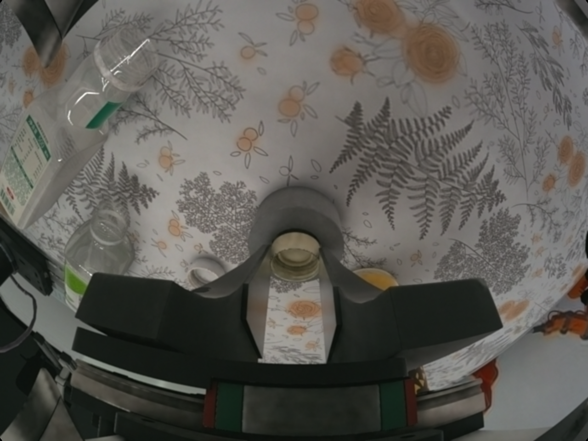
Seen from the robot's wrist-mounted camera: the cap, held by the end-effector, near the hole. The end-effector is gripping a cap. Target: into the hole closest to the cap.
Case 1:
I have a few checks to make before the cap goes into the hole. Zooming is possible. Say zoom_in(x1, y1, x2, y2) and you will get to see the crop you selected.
zoom_in(230, 180, 340, 290)
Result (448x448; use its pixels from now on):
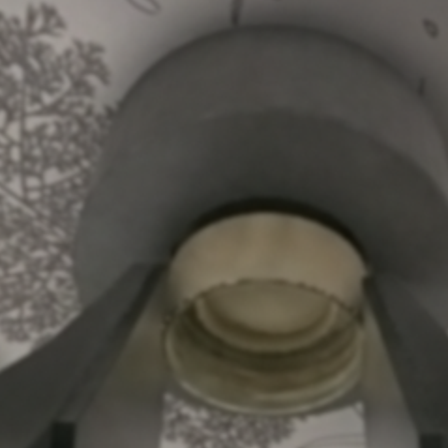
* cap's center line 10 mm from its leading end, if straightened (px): (265, 327)
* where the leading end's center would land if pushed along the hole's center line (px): (268, 268)
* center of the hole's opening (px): (268, 283)
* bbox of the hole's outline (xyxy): [164, 197, 371, 359]

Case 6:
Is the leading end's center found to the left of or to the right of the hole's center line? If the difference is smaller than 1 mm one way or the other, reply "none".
none
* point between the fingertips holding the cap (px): (266, 259)
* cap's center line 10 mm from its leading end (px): (266, 334)
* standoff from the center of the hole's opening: 4.2 mm
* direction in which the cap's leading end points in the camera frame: [0.03, -0.64, 0.76]

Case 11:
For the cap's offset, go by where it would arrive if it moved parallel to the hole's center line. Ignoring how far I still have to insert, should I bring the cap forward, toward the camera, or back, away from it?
I should bring it back.

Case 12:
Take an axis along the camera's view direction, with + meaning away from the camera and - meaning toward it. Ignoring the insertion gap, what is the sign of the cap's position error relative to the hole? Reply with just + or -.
-

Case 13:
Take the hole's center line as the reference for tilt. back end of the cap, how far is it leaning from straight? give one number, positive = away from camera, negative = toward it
+8°

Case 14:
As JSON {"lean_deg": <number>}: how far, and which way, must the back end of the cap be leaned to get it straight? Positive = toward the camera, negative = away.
{"lean_deg": 8}
